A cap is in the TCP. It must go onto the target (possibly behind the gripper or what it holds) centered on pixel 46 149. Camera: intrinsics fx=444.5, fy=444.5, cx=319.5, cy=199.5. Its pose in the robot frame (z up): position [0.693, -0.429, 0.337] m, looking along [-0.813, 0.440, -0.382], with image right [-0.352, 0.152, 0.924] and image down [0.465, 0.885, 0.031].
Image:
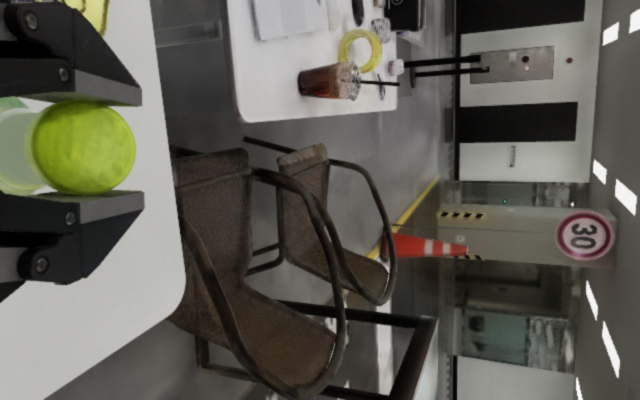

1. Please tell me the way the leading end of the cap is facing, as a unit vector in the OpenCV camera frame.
[-0.67, -0.07, 0.74]
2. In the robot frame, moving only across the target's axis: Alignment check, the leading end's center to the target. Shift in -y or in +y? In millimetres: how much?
1.7 mm +y
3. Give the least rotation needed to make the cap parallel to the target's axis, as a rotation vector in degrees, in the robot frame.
[-9, -24, 0]
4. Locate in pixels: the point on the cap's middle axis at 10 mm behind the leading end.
(87, 147)
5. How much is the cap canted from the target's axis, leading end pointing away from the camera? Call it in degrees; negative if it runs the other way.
25
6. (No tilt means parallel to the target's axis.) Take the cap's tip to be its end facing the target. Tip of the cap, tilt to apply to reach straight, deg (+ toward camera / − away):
25°
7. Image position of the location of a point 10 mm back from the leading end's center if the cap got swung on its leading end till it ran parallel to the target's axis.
(101, 147)
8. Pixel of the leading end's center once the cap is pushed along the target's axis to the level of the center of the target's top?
(34, 149)
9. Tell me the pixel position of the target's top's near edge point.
(9, 149)
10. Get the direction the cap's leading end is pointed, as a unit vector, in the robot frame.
[-0.40, 0.16, -0.90]
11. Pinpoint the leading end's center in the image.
(79, 148)
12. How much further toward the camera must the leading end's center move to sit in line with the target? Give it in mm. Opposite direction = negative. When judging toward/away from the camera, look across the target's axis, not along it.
-4.6
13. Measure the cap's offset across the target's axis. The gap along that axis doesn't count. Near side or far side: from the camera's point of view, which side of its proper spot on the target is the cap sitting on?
Near side
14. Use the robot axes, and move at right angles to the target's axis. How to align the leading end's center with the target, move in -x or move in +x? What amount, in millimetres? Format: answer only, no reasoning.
4.3 mm -x
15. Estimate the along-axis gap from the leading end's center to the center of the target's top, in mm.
22.0
